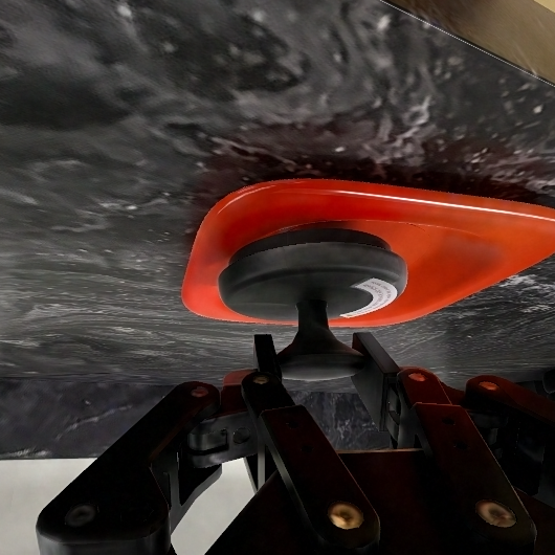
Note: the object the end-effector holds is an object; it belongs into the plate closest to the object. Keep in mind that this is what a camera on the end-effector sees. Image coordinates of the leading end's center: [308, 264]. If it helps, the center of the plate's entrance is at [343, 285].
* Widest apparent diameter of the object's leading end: 164 px
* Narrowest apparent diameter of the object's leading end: 60 px
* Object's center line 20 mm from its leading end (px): [312, 310]
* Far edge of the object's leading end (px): [313, 288]
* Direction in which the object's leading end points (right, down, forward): [-0.02, -0.94, 0.34]
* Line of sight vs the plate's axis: 70°
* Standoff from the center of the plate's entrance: 2 mm
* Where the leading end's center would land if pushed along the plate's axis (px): [307, 260]
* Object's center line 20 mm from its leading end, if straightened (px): [311, 310]

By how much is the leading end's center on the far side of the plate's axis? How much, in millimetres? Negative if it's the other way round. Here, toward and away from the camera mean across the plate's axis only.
-34

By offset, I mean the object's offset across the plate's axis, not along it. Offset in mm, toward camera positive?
34 mm

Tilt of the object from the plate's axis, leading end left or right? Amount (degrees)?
0°

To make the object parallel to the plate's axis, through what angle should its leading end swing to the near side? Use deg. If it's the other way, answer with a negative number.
-2

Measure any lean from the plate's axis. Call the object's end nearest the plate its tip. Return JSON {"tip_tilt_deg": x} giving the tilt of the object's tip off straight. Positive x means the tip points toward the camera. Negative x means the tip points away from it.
{"tip_tilt_deg": 2}
